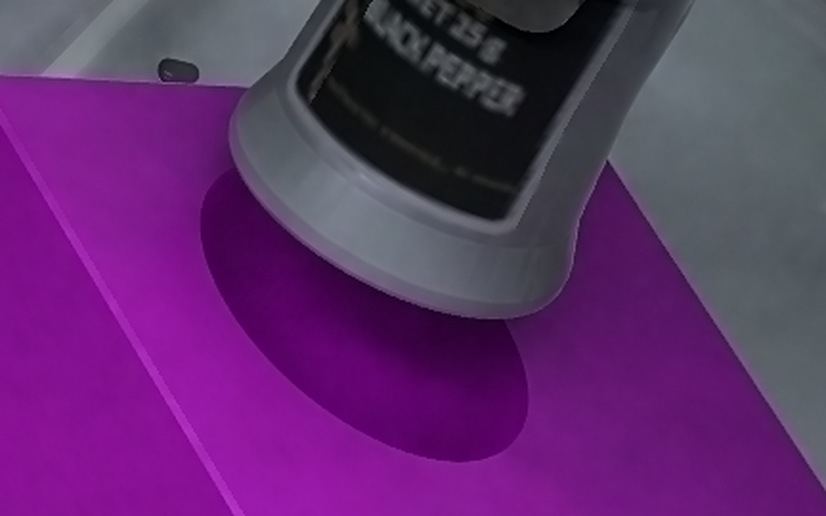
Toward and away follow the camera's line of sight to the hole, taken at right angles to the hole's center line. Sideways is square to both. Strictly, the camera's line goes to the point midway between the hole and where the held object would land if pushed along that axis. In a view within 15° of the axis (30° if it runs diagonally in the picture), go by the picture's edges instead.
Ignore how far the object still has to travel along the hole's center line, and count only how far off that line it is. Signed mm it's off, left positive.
5.4 mm
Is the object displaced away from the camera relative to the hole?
Yes
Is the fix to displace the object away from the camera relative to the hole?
No
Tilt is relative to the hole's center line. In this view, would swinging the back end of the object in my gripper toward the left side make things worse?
Yes
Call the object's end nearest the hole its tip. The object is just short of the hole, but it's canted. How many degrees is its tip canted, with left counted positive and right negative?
-11°
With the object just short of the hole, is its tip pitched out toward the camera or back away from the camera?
Out toward the camera
